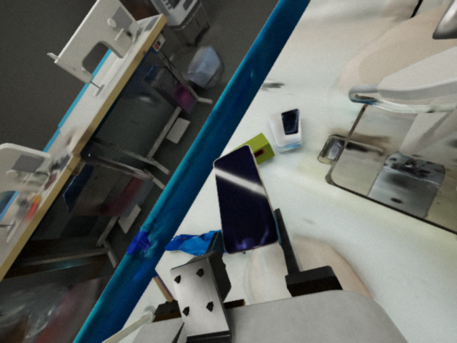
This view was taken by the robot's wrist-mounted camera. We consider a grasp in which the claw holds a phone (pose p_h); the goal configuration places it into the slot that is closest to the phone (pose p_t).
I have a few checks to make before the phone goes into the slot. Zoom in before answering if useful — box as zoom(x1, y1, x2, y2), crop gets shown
zoom(140, 90, 330, 280)
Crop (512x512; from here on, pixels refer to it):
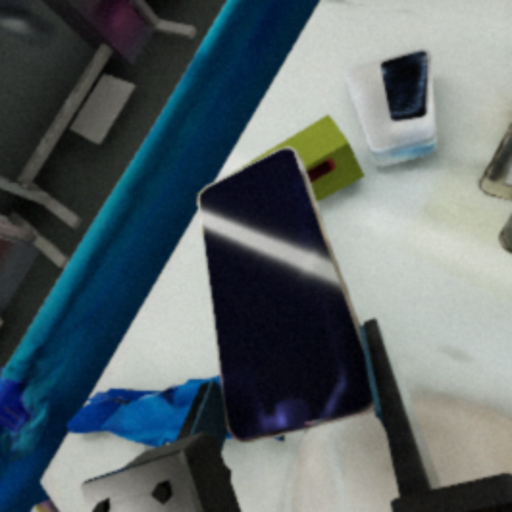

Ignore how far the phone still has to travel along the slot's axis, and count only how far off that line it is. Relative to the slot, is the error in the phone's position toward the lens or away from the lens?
Toward the lens

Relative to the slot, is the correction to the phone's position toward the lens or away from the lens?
Away from the lens

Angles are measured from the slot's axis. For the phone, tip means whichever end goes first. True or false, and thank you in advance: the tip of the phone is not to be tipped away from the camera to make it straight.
False

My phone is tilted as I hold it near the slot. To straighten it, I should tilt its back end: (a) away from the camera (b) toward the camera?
b

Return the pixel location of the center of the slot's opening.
[285, 190]

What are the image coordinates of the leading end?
[245, 170]

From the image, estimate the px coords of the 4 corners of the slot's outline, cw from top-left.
[240, 210], [327, 159], [332, 169], [247, 218]

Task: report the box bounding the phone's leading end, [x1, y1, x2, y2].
[200, 144, 292, 194]

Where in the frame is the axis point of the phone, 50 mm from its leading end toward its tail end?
[259, 231]

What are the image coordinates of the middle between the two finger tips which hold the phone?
[290, 370]

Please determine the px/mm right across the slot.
1.3

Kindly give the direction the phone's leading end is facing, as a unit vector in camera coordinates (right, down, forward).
[-0.16, -0.81, 0.57]

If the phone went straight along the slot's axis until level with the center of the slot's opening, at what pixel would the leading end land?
[241, 158]
